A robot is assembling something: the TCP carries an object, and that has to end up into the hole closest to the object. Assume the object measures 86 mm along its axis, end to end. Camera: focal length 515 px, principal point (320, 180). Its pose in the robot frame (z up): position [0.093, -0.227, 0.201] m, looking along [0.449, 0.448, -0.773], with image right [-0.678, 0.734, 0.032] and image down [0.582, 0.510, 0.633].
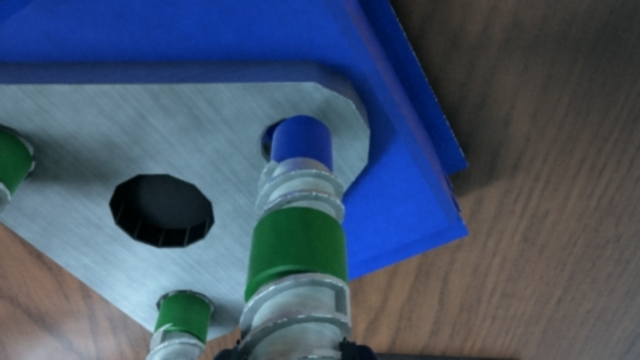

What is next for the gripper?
Shift the object 2.4 mm to the left and 14.3 mm away from the viewer. Then guide it straight in.
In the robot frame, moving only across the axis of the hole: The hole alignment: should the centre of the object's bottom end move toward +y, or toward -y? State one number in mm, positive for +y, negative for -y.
7.6
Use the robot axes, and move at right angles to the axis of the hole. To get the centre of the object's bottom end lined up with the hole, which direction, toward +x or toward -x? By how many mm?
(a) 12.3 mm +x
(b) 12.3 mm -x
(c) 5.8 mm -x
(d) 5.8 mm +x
a
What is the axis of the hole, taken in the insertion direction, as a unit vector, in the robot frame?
[0.00, 0.00, -1.00]
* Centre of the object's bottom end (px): (302, 134)
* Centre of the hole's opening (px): (294, 149)
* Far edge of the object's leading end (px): (302, 155)
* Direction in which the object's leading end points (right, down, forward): [-0.01, -0.65, 0.76]
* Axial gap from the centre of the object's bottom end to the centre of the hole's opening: 12.8 mm
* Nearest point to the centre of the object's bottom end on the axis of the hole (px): (294, 175)
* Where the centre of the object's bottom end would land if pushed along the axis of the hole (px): (302, 109)
